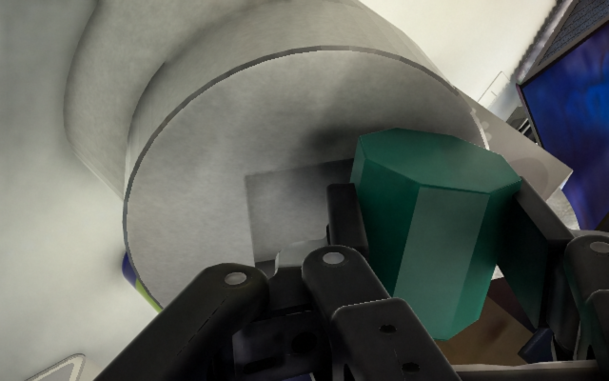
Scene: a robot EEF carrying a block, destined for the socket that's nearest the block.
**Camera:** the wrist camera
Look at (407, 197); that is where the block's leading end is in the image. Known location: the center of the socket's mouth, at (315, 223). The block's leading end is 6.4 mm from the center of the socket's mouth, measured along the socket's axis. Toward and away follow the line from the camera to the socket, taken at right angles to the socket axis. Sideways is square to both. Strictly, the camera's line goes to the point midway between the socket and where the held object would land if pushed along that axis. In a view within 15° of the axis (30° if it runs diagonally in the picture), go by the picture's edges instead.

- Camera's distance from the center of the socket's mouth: 19.2 cm
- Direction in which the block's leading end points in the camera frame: [-0.02, -0.42, 0.91]
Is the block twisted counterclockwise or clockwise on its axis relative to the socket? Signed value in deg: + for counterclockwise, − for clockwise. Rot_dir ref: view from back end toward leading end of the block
-13
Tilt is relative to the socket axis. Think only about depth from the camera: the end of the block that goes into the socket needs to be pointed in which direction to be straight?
Toward the camera
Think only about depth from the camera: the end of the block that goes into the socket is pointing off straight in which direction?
Away from the camera
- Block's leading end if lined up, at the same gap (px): (320, 236)
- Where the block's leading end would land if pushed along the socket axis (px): (400, 185)
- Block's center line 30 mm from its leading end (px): (427, 250)
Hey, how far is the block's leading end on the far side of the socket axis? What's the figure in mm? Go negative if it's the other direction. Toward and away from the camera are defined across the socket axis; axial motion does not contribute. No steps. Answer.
0
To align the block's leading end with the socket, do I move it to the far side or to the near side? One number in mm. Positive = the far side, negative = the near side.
0
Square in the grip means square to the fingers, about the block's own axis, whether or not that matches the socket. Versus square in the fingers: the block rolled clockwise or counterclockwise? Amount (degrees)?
Clockwise, 11°
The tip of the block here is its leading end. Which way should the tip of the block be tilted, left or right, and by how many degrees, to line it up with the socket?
Left, 5 degrees
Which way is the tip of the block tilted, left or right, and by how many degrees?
Right, 5 degrees
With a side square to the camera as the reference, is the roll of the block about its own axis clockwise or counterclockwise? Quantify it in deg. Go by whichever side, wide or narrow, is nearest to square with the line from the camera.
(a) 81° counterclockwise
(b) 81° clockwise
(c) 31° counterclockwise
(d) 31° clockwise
d
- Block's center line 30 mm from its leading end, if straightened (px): (446, 266)
